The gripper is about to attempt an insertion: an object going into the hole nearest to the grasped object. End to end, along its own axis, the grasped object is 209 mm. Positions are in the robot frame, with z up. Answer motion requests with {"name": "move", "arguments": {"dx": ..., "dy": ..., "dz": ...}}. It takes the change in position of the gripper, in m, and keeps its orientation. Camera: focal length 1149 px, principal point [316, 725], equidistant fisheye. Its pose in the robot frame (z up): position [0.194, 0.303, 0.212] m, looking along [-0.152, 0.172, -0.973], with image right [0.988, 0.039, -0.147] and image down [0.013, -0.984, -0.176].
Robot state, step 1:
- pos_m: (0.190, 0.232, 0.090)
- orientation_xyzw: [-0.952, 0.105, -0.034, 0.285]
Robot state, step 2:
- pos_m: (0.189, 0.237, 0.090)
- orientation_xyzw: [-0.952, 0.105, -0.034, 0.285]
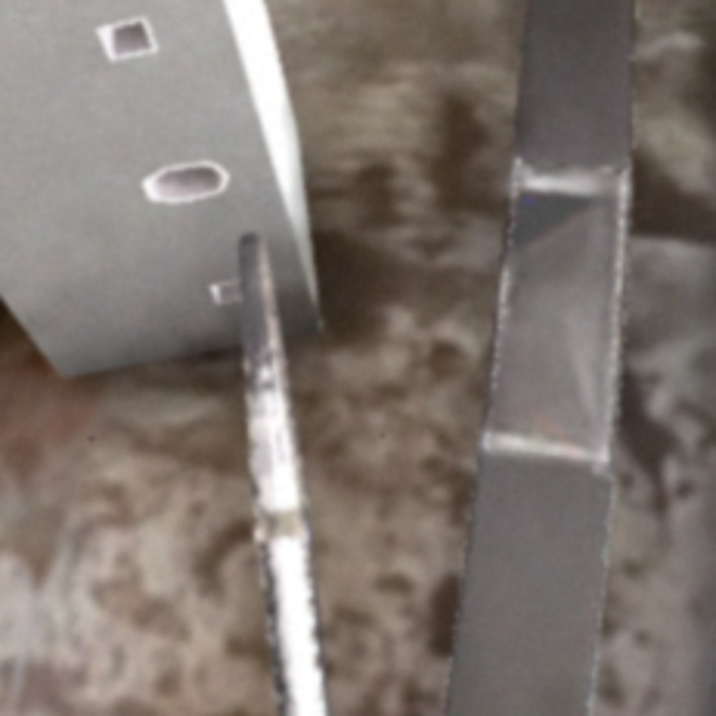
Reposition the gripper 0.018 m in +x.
{"name": "move", "arguments": {"dx": 0.018, "dy": 0.000, "dz": 0.000}}
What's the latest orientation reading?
[-0.952, 0.105, -0.034, 0.285]
